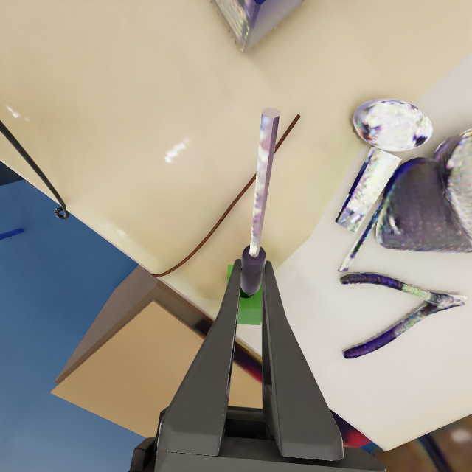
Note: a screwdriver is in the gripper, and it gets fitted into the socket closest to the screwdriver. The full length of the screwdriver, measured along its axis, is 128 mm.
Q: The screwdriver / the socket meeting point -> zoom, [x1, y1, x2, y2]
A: [200, 220, 300, 320]
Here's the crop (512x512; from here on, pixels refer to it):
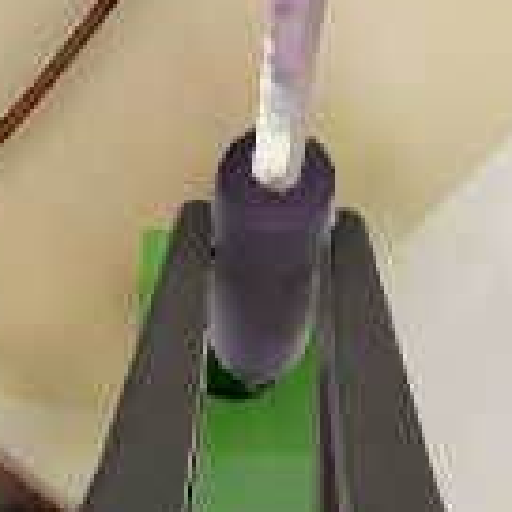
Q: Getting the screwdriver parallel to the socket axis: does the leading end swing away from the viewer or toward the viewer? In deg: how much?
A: 5 deg toward
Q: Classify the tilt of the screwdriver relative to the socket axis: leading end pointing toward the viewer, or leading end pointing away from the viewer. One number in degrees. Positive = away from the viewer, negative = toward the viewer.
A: 5
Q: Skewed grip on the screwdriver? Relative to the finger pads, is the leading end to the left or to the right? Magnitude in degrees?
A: 0 deg
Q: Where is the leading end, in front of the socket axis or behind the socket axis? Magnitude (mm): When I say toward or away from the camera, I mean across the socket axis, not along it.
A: 0 mm
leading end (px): x=256, y=344
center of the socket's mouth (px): x=234, y=350
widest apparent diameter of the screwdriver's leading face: 87 px
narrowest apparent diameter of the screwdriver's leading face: 82 px
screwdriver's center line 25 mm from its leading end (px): x=264, y=276
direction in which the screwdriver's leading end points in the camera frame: [0.01, 0.51, 0.86]
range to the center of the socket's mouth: 17.5 cm
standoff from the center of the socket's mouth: 2 mm
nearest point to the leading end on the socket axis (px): x=234, y=344
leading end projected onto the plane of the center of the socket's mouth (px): x=256, y=350
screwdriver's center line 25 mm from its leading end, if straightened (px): x=266, y=259
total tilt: 5 deg
